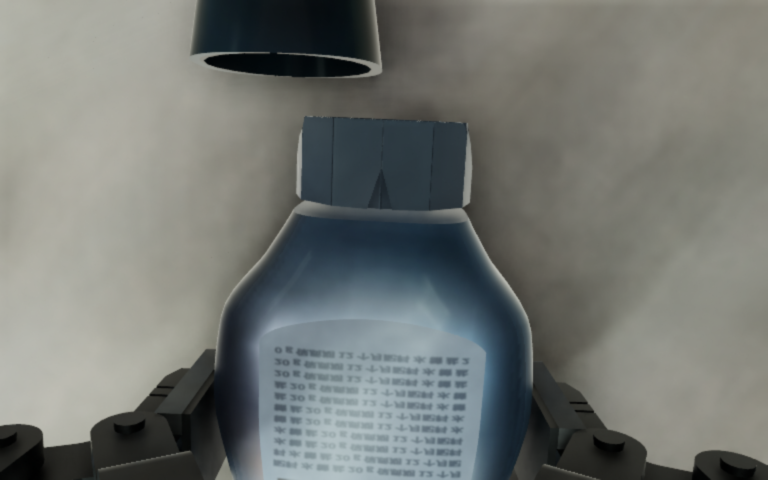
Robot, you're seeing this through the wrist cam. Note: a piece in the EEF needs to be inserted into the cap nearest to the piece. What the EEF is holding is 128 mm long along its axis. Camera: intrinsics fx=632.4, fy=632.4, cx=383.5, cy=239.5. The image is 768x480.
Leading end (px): (386, 118)
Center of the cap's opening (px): (288, 66)
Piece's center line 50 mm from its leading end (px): (374, 356)
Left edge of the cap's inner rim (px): (205, 62)
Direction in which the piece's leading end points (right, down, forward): [0.05, -0.98, -0.19]
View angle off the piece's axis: 90°
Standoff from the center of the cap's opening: 11 mm
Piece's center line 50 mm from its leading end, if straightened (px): (378, 361)
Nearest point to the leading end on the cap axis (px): (288, 117)
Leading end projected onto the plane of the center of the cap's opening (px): (388, 63)
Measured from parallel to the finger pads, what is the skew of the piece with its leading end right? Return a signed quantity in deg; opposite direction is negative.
1
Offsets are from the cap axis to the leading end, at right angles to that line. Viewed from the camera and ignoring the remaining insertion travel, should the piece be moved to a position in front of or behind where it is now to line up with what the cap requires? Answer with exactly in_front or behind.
behind
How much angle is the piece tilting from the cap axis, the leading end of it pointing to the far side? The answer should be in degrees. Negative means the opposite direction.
-3
